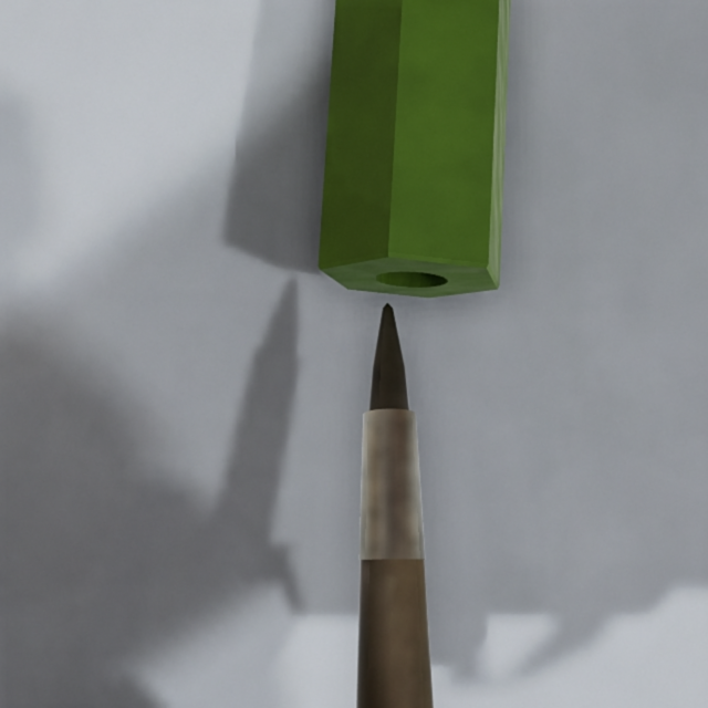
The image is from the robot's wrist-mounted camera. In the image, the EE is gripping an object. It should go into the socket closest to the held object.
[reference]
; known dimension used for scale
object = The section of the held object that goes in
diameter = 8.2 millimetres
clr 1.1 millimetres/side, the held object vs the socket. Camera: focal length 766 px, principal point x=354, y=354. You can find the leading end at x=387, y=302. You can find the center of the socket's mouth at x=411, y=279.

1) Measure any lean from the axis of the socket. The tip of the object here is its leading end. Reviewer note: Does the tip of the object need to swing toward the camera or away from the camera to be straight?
The tip needs to swing 9° toward the camera.

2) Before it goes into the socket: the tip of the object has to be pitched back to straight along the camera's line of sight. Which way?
Toward the lens

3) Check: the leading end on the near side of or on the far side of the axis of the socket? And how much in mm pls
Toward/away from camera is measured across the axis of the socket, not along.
3.5 mm to the far side

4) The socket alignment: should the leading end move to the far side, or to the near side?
Near side

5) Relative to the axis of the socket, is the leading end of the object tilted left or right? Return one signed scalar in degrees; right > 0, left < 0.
-4

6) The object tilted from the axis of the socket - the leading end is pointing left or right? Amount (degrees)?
4° left
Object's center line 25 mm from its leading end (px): x=390, y=471
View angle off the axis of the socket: 78°
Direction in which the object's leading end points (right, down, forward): [-0.01, -0.96, 0.27]
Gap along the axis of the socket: 2.8 mm
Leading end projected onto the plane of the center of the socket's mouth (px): x=388, y=283
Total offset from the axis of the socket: 4.8 mm
